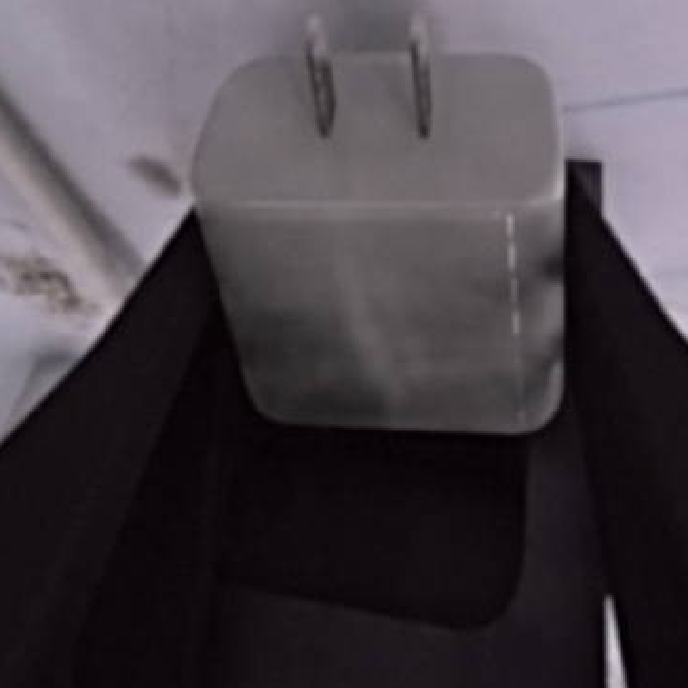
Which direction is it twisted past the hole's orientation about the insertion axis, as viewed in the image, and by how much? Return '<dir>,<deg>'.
counterclockwise,5.5
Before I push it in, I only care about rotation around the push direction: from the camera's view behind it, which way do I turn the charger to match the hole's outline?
Clockwise
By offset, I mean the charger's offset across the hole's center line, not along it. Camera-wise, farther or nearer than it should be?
Farther
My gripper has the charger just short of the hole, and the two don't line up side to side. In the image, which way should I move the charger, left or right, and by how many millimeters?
Left, 11.6 mm
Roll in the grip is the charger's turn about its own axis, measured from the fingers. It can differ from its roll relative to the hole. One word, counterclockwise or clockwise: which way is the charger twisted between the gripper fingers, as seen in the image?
clockwise
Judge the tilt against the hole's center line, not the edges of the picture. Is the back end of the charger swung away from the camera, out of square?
Yes
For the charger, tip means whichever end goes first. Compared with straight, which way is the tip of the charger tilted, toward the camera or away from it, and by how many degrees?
Toward the camera, 4.1°
